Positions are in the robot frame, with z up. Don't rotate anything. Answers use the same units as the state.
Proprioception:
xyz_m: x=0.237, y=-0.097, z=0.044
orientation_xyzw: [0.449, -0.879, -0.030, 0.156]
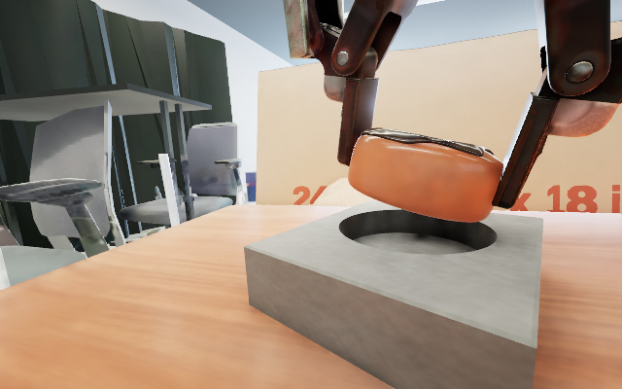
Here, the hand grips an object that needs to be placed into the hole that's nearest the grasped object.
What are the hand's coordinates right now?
x=0.237, y=-0.097, z=0.044
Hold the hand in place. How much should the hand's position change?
x=0.000, y=0.000, z=0.000
